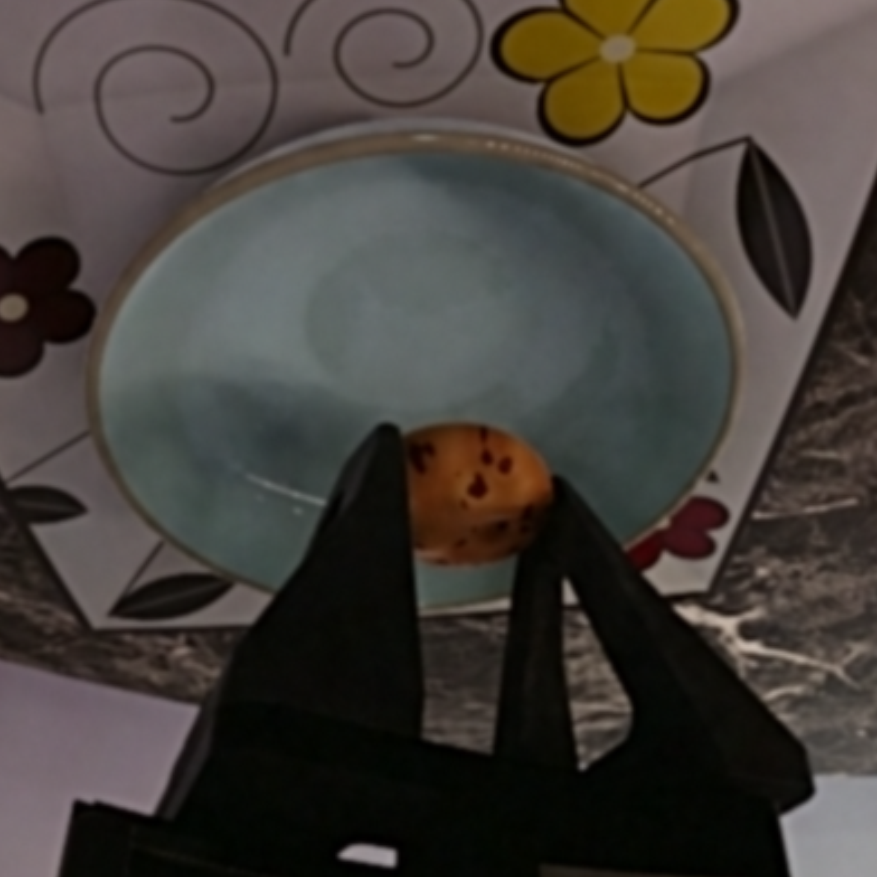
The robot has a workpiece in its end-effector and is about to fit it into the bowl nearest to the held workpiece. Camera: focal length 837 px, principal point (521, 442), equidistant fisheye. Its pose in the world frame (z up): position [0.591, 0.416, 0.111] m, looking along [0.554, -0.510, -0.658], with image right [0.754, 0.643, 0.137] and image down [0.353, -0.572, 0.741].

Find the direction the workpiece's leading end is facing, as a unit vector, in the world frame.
[0.13, -0.01, -0.99]
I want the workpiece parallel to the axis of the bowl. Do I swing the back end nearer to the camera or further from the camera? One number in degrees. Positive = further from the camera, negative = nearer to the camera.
+5
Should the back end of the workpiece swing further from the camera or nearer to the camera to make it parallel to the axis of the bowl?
further
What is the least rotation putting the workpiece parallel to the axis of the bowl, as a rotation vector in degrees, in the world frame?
[0, 7, 0]
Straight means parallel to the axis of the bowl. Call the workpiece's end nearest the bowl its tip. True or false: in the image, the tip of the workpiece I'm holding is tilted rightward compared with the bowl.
True
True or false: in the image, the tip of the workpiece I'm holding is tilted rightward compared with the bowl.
True
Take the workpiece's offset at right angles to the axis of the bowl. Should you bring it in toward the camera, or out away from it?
In toward the camera
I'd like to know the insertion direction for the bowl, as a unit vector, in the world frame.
[0.00, 0.00, -1.00]
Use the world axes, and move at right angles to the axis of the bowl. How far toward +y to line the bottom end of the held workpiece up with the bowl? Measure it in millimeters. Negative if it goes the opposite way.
+4.3
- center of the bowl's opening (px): (419, 443)
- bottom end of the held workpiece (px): (458, 486)
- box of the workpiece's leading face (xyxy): [366, 417, 549, 545]
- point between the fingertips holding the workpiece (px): (462, 482)
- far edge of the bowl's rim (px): (440, 607)
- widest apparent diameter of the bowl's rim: 636 px
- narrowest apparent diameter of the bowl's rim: 453 px
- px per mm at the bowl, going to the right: 5.4
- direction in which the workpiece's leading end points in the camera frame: [-0.04, -0.68, 0.73]
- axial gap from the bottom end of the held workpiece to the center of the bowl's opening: 2.2 mm
